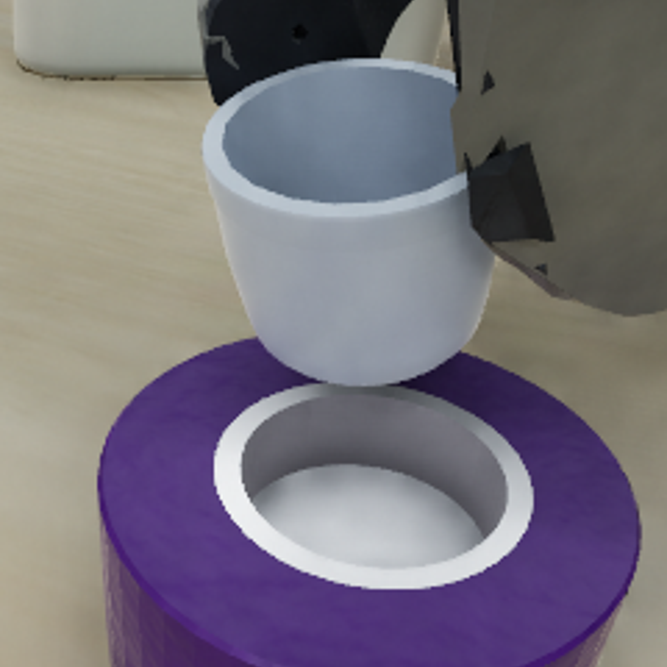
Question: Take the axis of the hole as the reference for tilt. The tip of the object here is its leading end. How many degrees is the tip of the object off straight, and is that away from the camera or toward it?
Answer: 12°, away from the camera

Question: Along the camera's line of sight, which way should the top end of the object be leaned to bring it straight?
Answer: Away from the camera

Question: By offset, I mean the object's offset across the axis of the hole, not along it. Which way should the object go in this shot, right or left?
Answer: It should go right.

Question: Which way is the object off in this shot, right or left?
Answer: It's off to the left.

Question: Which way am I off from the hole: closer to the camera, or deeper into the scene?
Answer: Deeper into the scene.

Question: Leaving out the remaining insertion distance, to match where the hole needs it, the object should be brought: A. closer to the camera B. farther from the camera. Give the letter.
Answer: A

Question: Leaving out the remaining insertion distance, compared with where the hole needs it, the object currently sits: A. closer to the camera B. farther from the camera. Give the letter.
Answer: B

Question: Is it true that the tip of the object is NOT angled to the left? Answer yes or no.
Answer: yes

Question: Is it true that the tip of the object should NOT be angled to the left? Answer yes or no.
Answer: no
